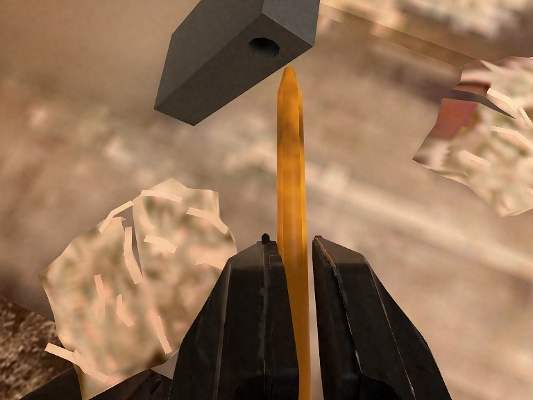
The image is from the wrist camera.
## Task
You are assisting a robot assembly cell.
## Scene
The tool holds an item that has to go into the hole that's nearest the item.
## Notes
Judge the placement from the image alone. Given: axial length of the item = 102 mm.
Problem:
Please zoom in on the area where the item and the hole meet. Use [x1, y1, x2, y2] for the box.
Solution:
[210, 10, 360, 160]
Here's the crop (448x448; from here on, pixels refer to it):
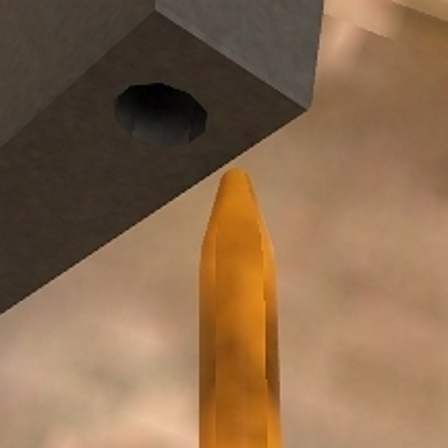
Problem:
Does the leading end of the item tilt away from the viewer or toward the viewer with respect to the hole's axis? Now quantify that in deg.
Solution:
Away, 3.5°
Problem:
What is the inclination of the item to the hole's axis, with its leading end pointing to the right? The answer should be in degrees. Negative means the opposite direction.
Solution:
-7.4
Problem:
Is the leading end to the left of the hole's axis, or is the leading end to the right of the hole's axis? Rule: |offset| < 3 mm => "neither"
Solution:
Right
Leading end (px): x=235, y=172
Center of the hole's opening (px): x=160, y=115
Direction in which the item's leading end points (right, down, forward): [0.01, -0.94, 0.34]
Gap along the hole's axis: 5.1 mm
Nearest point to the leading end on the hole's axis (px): x=153, y=157
